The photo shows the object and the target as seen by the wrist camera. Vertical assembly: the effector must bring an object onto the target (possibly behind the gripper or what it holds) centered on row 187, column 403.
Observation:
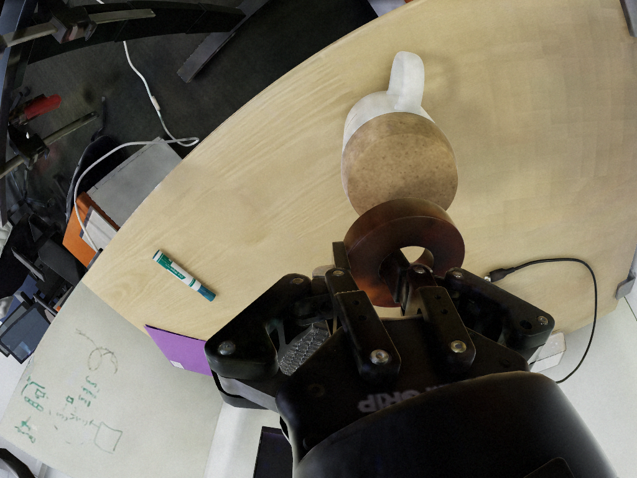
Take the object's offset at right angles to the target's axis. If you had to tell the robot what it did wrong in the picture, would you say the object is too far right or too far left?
I'd say it's too far left.
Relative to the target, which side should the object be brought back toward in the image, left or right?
Right
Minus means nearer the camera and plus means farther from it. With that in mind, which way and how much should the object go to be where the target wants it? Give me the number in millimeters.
-26.3 mm
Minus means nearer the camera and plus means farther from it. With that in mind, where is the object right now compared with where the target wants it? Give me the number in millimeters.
+26.3 mm
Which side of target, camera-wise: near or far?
Far.
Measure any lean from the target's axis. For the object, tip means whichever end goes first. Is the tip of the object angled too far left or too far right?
Too far left
